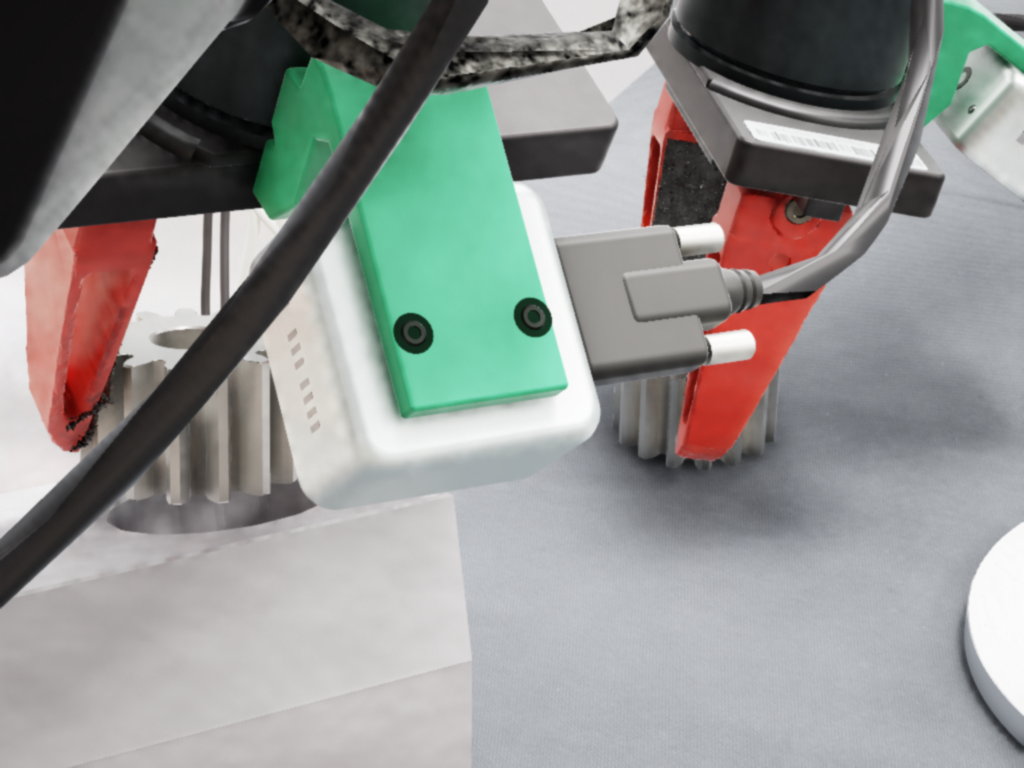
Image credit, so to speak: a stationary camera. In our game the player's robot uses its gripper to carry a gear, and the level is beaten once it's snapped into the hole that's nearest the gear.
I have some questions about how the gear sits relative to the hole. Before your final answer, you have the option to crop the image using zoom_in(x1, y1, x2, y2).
zoom_in(10, 220, 450, 660)
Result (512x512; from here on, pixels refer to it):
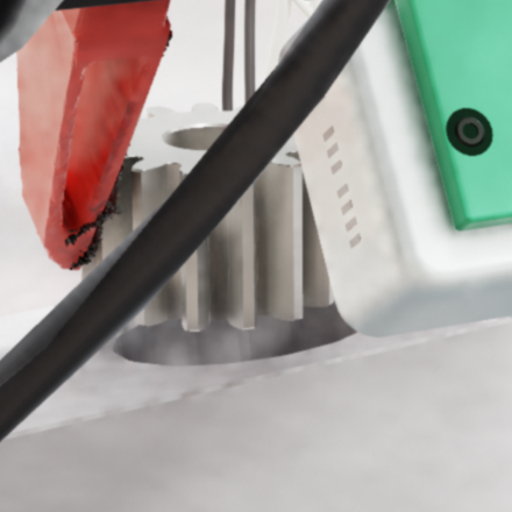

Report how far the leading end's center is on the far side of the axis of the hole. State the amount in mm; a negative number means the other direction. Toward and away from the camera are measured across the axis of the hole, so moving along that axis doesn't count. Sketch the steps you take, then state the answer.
Leading end at (213, 288), hole at (246, 328)
Gap along the axis ≈ 5.9 mm
Pushed straight in, it lands at (217, 323)
Its miss has a component of 9.1 px further from the camera
Scale that way ≈ 1.44 px/mm
Offset = 9.1 / 1.44 = 6.3 mm
Final answer: 6.3

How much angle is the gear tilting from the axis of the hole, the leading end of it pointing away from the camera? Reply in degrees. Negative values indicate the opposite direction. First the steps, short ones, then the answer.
Leading end at (213, 288)
20 mm back along its center line: (211, 169)
If it were straight, that would be at (196, 167)
The difference has a component of 2.5 px nearer to the camera
At about 1.12 px/mm, that's 2.5 / 1.12 = 2.2 mm
Its back end leans asin(2.2 / 20) = 6° that way, so its leading end points further from the camera
Final answer: 6

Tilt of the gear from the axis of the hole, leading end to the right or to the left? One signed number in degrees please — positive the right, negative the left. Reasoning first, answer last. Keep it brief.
Leading end at (213, 288)
20 mm back along its center line: (211, 169)
If it were straight, that would be at (196, 167)
The difference has a component of 14.0 px to the right
At about 6.28 px/mm, that's 14.0 / 6.28 = 2.2 mm
Its back end leans asin(2.2 / 20) = 6° that way, so its leading end points to the left
Final answer: -6

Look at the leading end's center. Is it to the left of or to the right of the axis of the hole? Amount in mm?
left, 4.5 mm
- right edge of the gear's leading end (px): (342, 284)
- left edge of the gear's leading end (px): (81, 291)
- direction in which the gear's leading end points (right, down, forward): [-0.02, 0.96, 0.29]
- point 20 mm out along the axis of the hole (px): (230, 207)
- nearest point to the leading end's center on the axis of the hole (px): (241, 292)
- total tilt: 9°
